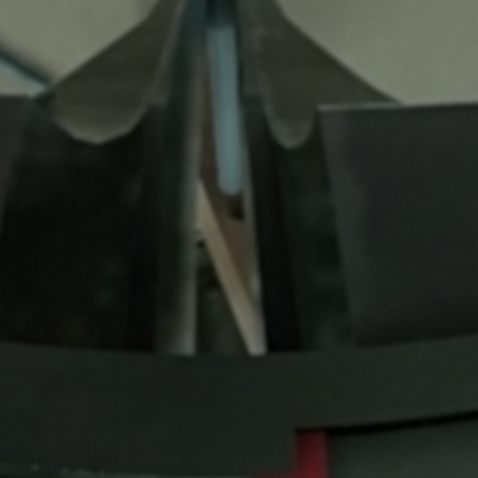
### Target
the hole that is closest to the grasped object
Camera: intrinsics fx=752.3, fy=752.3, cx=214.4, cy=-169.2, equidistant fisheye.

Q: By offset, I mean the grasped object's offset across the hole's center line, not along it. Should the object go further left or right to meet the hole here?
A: right

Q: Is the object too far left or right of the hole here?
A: left

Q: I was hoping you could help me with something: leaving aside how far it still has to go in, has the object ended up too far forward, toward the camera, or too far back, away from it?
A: back
